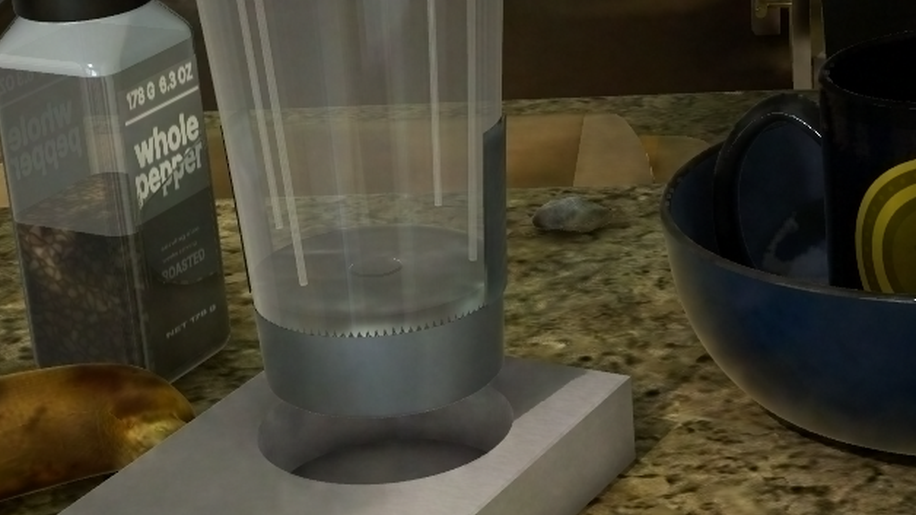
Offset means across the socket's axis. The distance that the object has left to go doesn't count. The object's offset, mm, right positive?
1.8 mm
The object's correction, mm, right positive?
-1.8 mm
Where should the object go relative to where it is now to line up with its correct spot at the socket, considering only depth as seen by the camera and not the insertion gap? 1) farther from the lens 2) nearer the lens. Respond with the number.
2
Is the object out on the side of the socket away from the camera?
Yes
